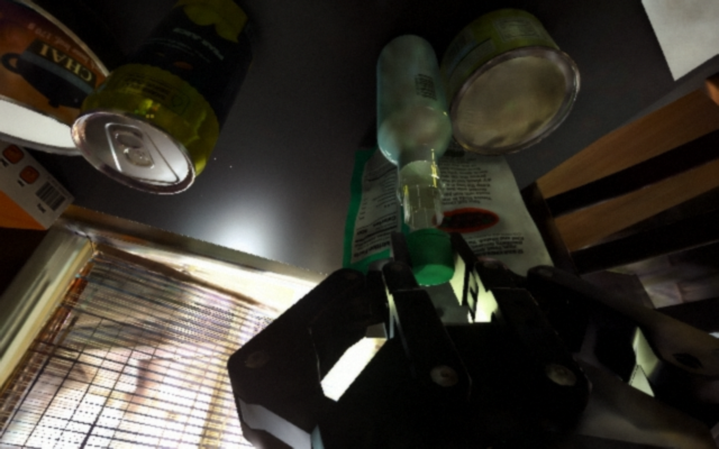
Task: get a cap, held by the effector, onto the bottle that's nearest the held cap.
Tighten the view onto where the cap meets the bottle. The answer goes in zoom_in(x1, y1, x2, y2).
zoom_in(370, 170, 490, 290)
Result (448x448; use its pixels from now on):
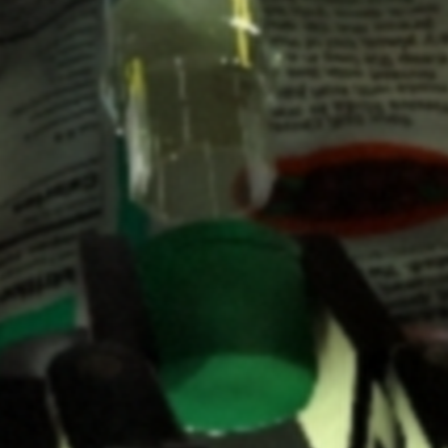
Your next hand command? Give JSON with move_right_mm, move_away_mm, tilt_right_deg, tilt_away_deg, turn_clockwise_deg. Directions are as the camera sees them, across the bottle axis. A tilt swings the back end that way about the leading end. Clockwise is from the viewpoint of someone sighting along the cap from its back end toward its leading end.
{"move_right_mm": 0.0, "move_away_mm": -6.9, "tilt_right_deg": 0, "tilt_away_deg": 0, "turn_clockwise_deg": 0}
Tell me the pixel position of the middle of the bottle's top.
(203, 187)
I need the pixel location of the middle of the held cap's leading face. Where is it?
(212, 268)
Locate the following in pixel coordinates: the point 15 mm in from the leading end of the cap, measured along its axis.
(224, 363)
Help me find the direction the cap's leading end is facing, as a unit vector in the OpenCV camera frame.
[0.02, -0.81, 0.59]
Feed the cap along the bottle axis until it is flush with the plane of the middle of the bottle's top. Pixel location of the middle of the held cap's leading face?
(206, 215)
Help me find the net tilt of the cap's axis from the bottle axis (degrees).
0 deg
